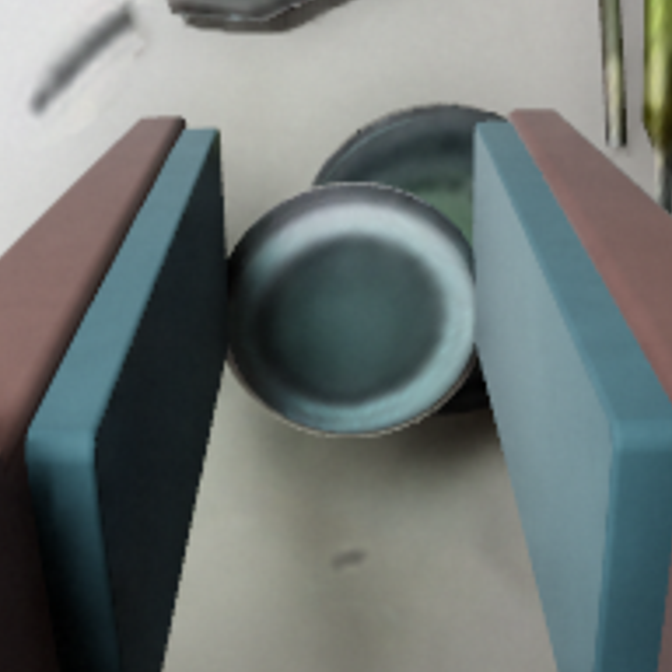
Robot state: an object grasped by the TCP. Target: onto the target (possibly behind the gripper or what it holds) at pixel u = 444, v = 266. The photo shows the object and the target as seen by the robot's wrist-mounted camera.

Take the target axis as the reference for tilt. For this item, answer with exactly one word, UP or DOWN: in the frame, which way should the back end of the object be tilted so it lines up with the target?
UP
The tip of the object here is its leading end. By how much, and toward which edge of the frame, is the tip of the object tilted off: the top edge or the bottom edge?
7° toward the top edge
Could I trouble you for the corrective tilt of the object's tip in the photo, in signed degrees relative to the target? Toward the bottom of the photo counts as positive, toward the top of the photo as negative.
+7°
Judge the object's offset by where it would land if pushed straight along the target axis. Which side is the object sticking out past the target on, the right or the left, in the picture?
left
